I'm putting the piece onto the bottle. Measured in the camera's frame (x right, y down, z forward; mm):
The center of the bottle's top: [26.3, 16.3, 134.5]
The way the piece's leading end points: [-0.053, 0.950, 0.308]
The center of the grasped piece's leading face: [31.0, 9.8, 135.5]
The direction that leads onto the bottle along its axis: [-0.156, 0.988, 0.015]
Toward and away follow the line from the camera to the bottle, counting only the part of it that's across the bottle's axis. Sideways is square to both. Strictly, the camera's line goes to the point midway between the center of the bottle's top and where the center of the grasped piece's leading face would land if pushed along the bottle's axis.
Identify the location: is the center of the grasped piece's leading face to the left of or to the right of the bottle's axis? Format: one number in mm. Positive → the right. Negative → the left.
3

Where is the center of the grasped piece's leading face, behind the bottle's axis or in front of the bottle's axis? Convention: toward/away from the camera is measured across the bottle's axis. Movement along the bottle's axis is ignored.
behind

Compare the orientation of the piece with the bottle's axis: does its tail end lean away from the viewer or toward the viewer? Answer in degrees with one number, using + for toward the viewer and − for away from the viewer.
17.9

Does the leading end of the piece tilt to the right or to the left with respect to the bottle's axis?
right
